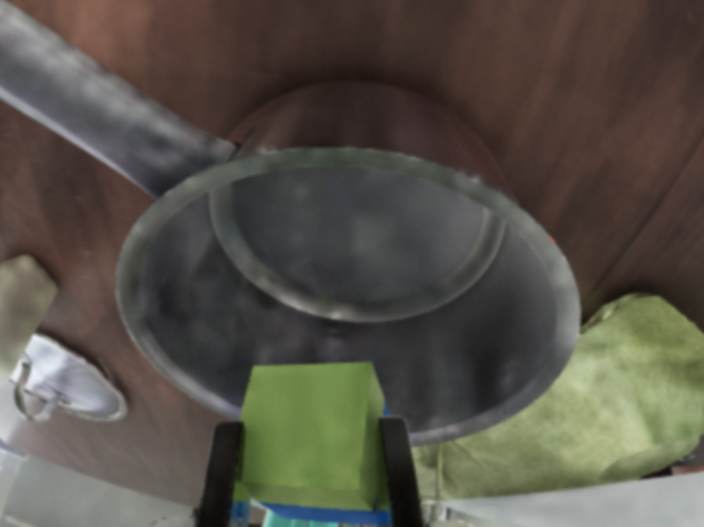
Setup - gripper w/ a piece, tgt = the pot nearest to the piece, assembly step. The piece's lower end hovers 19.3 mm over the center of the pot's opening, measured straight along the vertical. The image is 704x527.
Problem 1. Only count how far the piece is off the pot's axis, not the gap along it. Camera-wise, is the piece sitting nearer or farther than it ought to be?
nearer
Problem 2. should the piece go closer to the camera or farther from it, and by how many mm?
farther from the camera, 8.2 mm
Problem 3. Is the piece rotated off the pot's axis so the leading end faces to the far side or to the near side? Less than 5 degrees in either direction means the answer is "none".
none
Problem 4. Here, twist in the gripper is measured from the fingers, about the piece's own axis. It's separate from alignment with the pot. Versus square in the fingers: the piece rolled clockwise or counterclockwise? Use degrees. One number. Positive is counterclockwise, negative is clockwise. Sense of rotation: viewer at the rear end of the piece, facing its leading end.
16.0
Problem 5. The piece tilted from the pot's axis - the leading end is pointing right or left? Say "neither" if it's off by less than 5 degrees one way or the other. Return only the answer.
neither
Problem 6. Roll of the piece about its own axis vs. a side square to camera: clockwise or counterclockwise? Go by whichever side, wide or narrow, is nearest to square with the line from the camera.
Counterclockwise
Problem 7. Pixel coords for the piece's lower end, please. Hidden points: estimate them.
[330, 400]
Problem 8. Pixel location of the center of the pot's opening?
[340, 361]
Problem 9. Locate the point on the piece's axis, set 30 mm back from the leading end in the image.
[314, 501]
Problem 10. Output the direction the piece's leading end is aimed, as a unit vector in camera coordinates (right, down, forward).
[0.18, -0.77, 0.61]
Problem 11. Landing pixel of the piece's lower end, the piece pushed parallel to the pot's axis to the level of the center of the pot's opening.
[338, 346]
